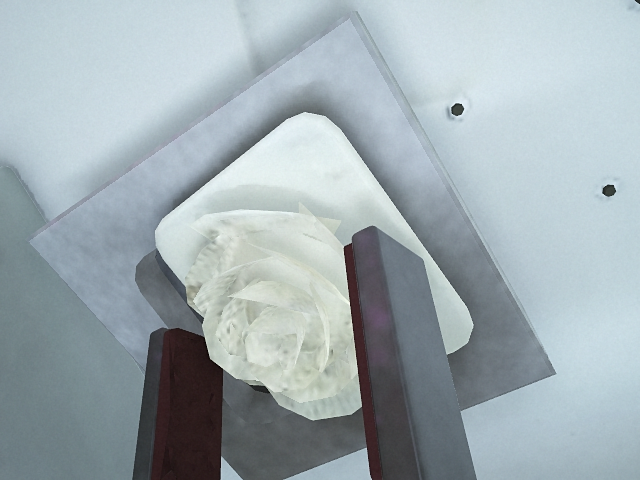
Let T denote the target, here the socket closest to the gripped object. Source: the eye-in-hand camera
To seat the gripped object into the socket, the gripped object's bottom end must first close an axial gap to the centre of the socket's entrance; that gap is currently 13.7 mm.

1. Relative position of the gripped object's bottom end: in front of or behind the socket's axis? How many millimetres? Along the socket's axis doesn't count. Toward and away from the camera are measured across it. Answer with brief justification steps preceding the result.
Leading end at [301, 278], socket at [273, 311]
Gap along the axis ≈ 13.7 mm
Pushed straight in, it lands at [308, 254]
Its miss has a component of 65.9 px toward the viewer
Scale that way ≈ 3.13 px/mm
Offset = 65.9 / 3.13 = 21.1 mm
Answer: in front, 21.1 mm

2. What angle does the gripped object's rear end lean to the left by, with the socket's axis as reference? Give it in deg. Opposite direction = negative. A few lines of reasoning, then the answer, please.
Leading end at [301, 278]
20 mm back along its center line: [269, 330]
If it were straight, that would be at [288, 324]
The difference has a component of 16.5 px to the left
At about 4.8 px/mm, that's 16.5 / 4.8 = 3.4 mm
Its rear end leans asin(3.4 / 20) = 10° that way, so its leading end points to the right
Answer: 10

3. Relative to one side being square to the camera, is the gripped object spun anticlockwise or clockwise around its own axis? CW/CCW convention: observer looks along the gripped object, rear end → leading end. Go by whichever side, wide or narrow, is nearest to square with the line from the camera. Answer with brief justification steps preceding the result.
Across its leading end, its midline runs from [217, 172] to [376, 372]
Square to the camera, that would run from [190, 209] to [414, 348]
So it's rolled about 25° clockwise
Answer: clockwise

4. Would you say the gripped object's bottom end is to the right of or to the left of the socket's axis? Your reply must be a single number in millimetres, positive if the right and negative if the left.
4.5

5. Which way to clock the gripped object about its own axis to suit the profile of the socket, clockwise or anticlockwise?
clockwise

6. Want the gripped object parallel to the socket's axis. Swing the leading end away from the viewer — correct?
yes

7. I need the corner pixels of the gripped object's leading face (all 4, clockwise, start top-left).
[141, 231], [319, 95], [488, 333], [290, 402]

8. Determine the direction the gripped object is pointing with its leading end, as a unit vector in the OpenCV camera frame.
[0.31, -0.48, 0.82]

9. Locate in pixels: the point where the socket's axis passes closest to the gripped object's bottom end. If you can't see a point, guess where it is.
[263, 340]

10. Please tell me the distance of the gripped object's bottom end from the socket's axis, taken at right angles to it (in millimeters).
21.6 mm
